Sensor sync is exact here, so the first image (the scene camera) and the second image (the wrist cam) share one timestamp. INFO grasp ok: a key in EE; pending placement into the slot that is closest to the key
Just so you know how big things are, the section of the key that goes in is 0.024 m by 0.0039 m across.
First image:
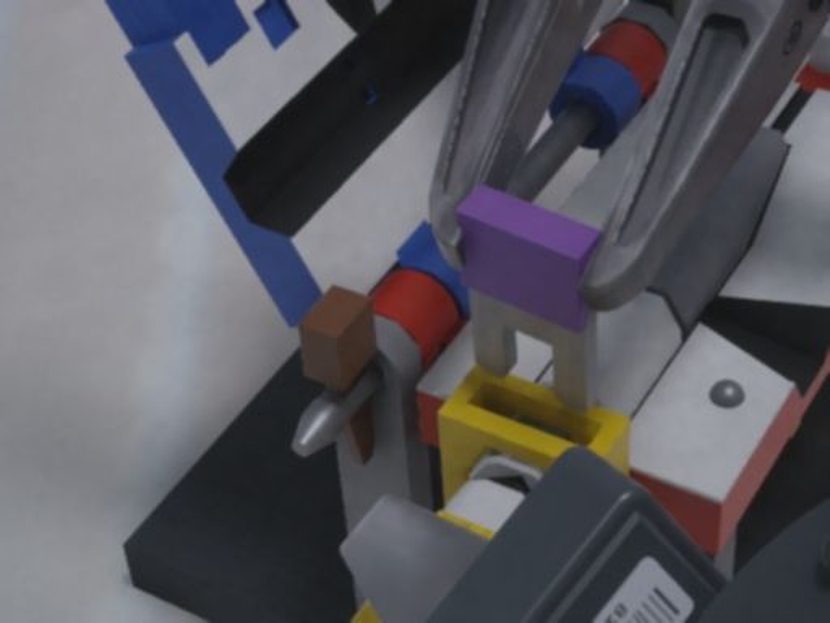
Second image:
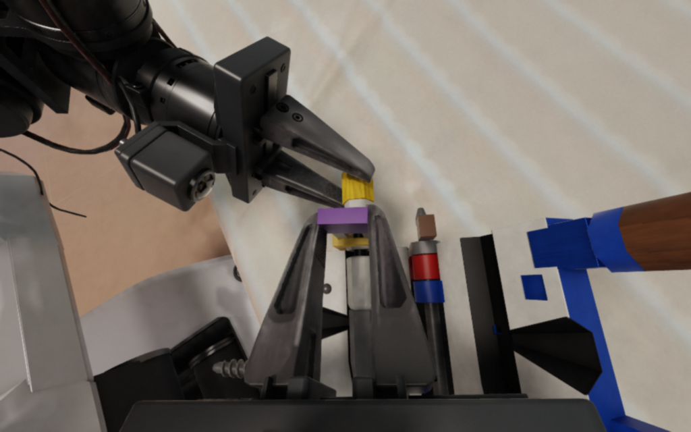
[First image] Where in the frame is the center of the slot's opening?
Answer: (534, 413)
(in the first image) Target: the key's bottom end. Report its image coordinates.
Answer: (536, 390)
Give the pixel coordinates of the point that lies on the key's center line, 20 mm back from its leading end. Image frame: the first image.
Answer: (532, 314)
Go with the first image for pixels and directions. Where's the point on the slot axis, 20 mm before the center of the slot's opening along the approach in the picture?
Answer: (532, 333)
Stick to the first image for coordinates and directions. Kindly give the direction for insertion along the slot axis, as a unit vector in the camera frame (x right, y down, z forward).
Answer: [0.06, 0.74, 0.67]
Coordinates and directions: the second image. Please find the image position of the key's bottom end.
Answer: (357, 236)
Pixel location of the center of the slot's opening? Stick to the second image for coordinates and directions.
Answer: (356, 233)
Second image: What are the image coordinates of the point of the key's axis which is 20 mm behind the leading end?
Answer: (351, 228)
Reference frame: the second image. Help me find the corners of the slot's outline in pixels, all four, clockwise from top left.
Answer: (337, 230), (376, 227), (376, 237), (337, 239)
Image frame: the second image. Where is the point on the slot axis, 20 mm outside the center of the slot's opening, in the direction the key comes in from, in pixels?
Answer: (351, 227)
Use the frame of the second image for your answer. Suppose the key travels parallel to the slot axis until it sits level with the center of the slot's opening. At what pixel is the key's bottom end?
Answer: (358, 237)
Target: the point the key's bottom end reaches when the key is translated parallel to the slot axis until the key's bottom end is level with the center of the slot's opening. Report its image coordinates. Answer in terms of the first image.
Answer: (536, 403)
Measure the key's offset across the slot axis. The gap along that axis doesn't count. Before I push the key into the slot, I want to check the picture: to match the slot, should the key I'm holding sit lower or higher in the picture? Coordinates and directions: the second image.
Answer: higher
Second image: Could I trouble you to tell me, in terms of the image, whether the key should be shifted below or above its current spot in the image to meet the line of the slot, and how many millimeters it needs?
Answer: Above, 2.4 mm
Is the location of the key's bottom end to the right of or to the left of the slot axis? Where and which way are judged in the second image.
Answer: Right
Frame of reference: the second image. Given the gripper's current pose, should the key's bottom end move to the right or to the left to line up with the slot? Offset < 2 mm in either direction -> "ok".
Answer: ok
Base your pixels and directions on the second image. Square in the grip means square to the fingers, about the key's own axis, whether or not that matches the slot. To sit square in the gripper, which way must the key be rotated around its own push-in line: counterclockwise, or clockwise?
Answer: It must be rotated counterclockwise, by 6 degrees.
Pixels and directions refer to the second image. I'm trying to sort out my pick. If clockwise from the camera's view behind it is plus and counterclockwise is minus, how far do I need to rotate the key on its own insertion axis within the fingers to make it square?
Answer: -6°
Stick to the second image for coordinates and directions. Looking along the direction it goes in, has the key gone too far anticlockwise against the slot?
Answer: No
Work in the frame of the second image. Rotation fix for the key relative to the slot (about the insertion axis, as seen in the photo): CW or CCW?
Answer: CCW
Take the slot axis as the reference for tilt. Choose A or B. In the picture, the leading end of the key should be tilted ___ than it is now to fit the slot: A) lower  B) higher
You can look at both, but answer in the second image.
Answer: B
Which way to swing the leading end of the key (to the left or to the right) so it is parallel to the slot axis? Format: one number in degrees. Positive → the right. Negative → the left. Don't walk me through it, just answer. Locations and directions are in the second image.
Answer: -1
